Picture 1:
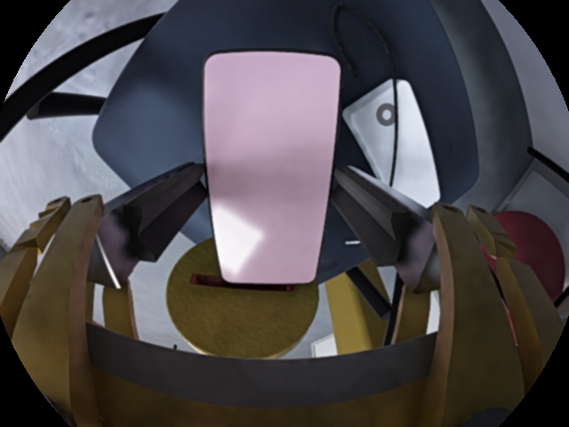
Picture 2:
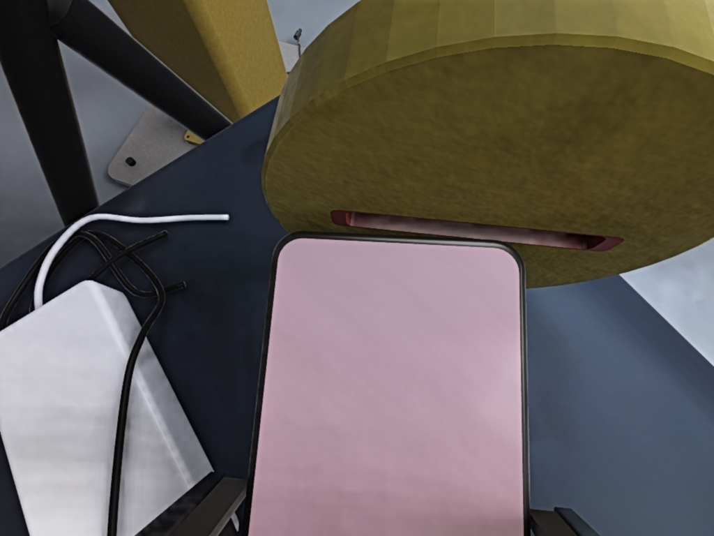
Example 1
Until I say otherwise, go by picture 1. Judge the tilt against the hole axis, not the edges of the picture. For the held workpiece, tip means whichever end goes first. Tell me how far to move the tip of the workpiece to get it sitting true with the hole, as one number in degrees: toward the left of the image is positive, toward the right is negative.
3°

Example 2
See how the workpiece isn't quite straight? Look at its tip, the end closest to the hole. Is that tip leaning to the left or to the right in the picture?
Right

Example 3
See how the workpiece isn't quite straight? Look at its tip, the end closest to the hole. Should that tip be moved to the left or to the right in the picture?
Left

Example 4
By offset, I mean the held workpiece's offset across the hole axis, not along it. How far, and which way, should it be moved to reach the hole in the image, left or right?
21.6 mm left

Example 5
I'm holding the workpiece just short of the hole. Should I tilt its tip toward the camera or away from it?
Away from the camera.

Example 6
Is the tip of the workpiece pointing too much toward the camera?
Yes

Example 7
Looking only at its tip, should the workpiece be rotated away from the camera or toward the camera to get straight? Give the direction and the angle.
Away from the camera, 9°
